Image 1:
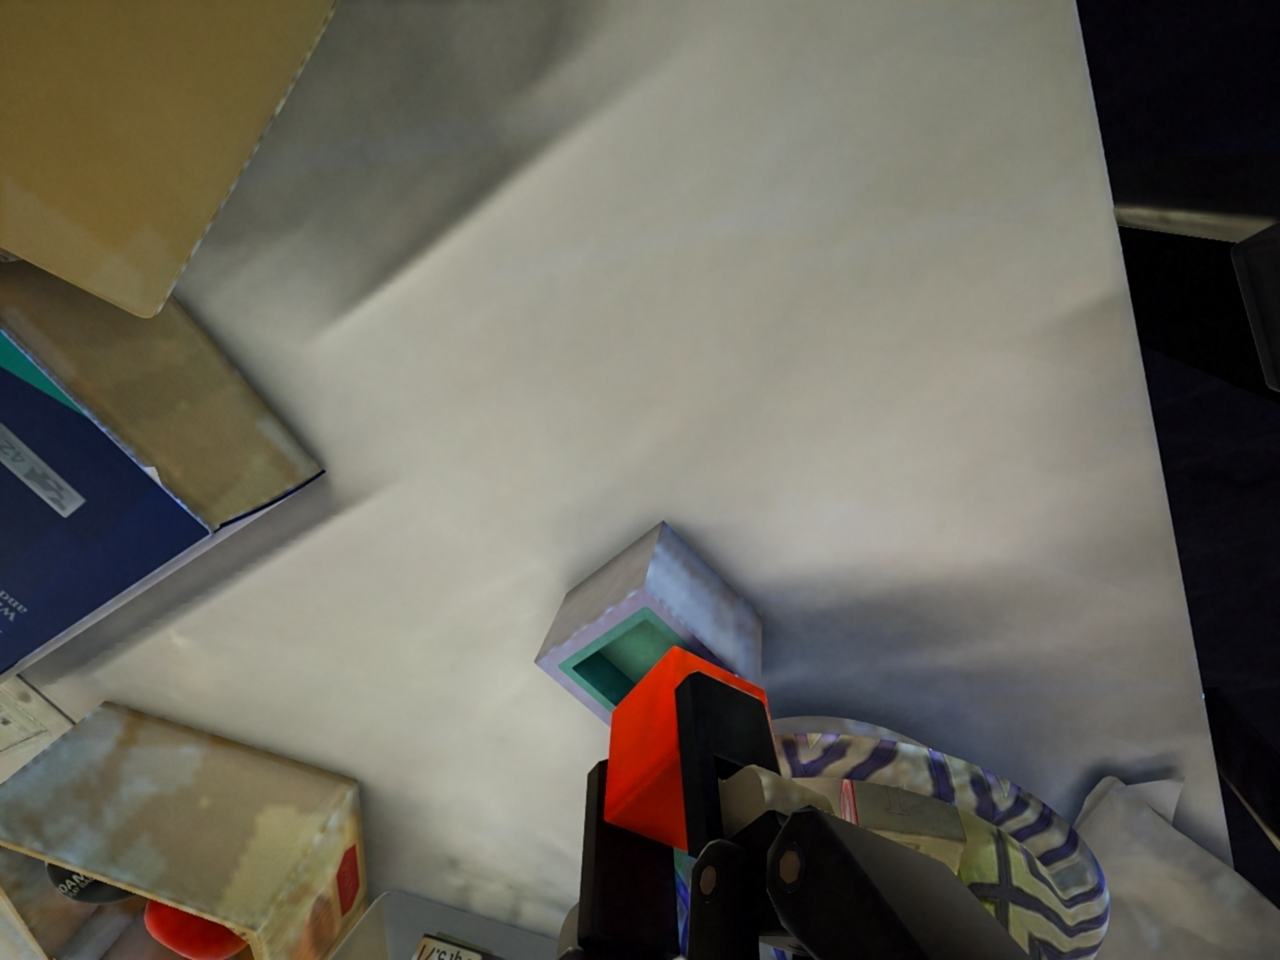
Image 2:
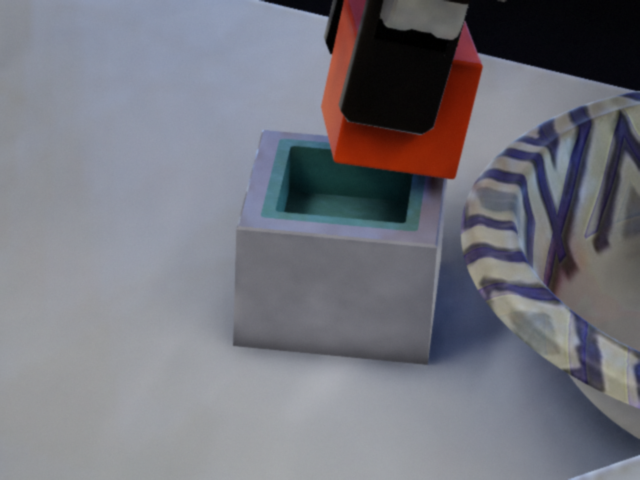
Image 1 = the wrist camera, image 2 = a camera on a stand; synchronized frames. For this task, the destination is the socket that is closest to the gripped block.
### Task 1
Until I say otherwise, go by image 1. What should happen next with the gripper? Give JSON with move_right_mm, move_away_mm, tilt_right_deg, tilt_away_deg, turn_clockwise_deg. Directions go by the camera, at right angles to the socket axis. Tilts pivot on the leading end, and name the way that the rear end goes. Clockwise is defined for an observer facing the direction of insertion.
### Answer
{"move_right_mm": -12.3, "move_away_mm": 2.3, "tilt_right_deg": -10, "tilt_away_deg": -1, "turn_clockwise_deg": 12}
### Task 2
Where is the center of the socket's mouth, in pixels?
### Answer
(645, 678)
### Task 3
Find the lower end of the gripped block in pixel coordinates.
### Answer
(687, 700)
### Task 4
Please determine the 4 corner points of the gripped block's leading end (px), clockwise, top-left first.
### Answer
(673, 643), (765, 688), (698, 749), (610, 711)
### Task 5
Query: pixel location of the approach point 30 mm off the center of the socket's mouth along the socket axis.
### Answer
(622, 773)
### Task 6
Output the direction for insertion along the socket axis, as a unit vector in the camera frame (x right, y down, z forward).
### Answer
[0.19, -0.45, 0.87]
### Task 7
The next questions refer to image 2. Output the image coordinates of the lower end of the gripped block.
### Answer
(386, 144)
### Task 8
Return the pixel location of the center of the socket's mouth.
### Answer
(346, 183)
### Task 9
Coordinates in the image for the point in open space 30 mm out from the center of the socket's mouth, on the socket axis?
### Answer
(353, 71)
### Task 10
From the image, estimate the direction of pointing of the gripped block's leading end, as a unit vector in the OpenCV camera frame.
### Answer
[-0.20, 0.87, 0.45]
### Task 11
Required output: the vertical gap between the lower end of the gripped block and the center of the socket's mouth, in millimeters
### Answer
6.3
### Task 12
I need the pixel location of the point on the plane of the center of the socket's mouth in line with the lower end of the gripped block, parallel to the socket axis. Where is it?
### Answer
(384, 166)
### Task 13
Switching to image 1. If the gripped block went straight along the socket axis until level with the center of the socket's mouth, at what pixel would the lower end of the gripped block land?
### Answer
(689, 682)
